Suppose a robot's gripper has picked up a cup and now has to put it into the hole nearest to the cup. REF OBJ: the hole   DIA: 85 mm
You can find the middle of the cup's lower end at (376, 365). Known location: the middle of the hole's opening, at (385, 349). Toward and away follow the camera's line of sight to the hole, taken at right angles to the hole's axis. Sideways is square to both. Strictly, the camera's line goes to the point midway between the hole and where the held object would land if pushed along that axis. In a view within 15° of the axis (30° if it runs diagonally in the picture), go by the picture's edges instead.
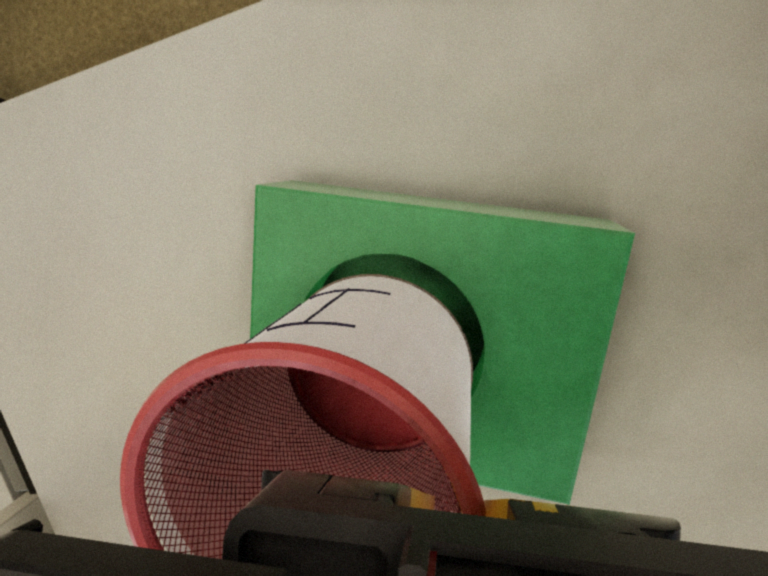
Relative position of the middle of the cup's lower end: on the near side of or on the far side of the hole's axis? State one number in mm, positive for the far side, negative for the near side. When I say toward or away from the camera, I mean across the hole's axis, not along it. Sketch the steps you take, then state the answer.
Leading end at (376, 365), hole at (385, 349)
Gap along the axis ≈ 10.5 mm
Pushed straight in, it lands at (381, 356)
Its miss has a component of 8.6 px to the far side
Scale that way ≈ 2.09 px/mm
Offset = 8.6 / 2.09 = 4.1 mm
=> 4.1

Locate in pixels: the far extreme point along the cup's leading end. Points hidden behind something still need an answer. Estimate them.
(338, 437)

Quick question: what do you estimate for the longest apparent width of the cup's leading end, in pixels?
190 px

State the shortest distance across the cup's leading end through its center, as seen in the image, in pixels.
171 px

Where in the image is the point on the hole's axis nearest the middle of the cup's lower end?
(381, 358)

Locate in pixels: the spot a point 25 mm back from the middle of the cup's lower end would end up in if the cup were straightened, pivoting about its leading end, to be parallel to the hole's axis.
(362, 392)
